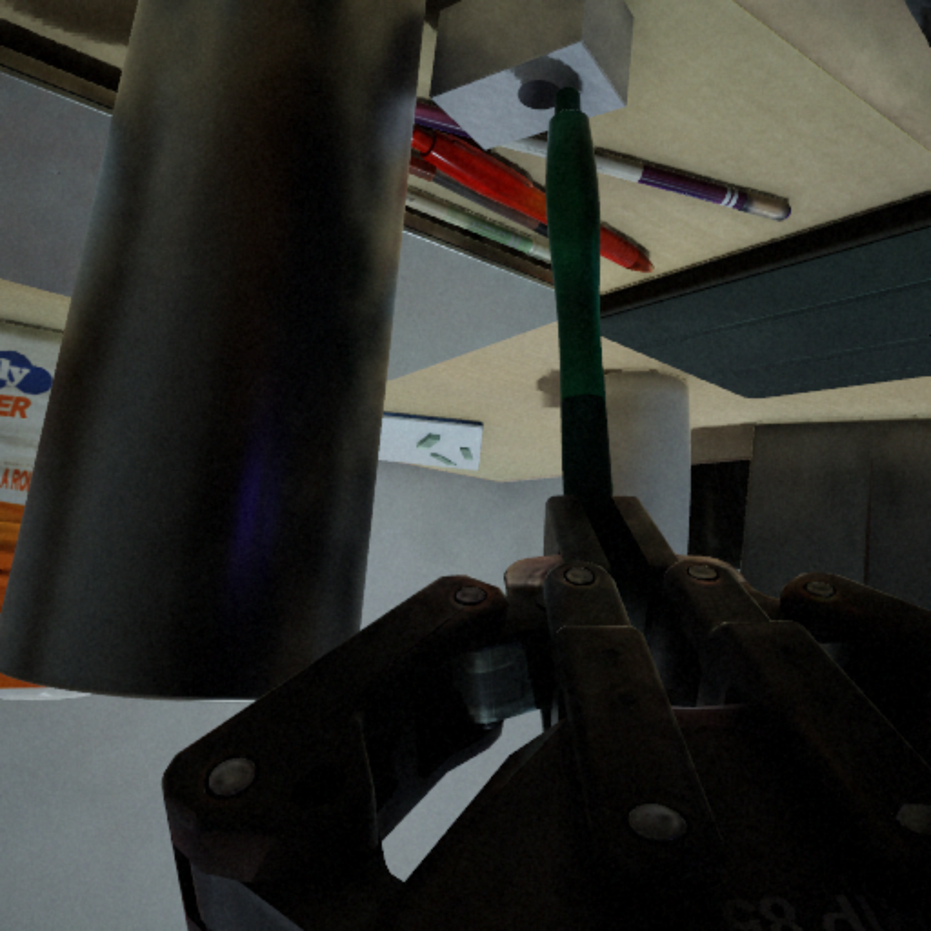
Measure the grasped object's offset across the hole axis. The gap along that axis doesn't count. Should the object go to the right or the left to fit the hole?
It should go to the left.

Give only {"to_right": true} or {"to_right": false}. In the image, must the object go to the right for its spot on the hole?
{"to_right": false}

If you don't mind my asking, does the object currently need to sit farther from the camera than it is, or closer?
farther

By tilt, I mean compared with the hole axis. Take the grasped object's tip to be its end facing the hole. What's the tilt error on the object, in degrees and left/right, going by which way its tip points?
7° left

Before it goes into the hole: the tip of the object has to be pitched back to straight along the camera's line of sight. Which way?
Toward the lens

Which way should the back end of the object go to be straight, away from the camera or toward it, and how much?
Away from the camera, 5 degrees.
